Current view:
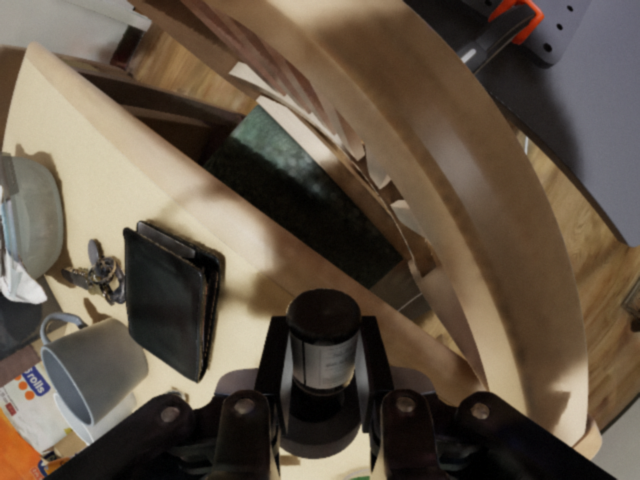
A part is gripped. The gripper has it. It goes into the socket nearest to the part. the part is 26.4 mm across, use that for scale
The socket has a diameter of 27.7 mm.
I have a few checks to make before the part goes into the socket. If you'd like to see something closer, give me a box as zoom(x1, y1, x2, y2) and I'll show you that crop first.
zoom(210, 270, 390, 450)
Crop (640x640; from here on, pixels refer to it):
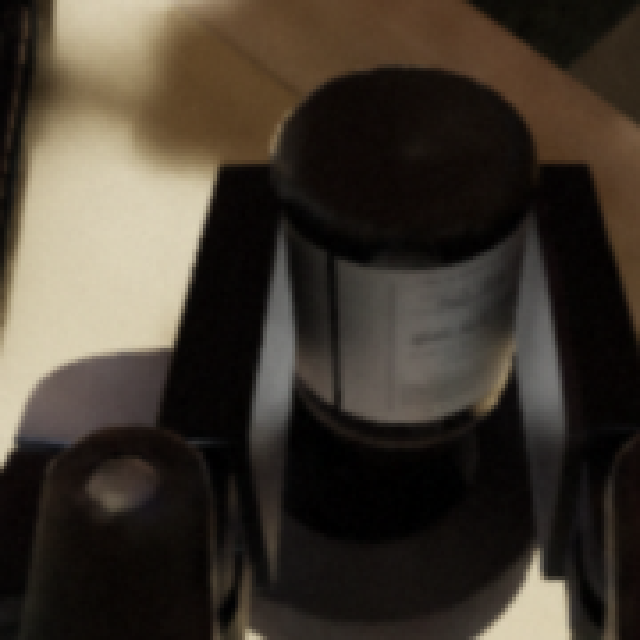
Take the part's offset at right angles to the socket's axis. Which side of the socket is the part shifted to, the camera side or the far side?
The far side, 4.2 mm.
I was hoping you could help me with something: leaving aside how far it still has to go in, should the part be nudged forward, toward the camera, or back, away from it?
forward
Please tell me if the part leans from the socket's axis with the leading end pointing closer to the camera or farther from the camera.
Closer
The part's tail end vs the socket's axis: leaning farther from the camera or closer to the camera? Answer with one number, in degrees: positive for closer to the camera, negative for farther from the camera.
-4
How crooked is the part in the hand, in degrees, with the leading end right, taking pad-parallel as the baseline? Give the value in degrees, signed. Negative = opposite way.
-1
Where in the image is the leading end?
(397,402)
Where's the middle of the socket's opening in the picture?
(367,444)
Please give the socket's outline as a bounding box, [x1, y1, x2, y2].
[257, 355, 476, 542]
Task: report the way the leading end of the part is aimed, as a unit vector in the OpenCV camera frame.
[-0.01, 0.87, 0.49]
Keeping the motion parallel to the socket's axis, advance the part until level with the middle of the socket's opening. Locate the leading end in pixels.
(397,416)
